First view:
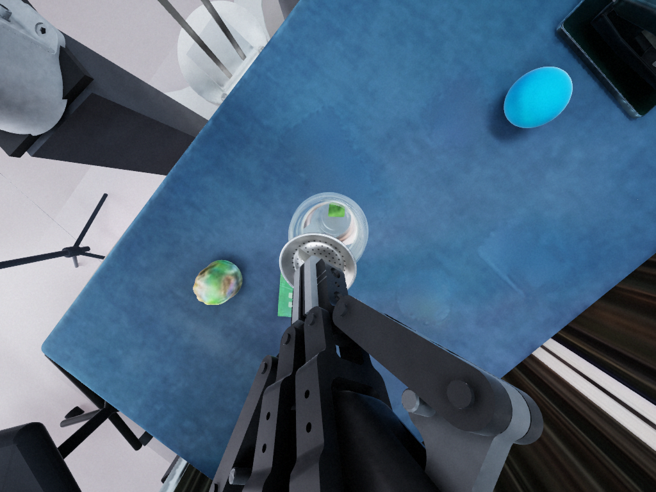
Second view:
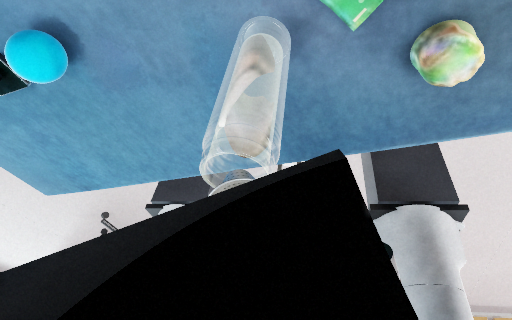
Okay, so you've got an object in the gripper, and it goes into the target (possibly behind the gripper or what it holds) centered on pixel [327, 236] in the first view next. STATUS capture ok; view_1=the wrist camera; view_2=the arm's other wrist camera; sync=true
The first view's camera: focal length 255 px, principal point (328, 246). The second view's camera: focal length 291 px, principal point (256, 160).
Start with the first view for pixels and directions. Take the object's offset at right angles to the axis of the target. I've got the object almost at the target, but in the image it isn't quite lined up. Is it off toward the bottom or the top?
bottom

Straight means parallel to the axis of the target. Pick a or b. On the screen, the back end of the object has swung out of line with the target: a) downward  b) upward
a

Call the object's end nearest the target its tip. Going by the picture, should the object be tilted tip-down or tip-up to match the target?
tip-down

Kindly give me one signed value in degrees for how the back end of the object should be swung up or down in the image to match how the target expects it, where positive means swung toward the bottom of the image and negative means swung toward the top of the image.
-19.3°

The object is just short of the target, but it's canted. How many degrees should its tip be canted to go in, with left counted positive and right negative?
+6.0°

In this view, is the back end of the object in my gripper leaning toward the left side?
Yes

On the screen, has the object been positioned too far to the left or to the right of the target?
It has been positioned too far to the left.

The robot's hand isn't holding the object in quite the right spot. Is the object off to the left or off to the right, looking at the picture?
It's off to the left.
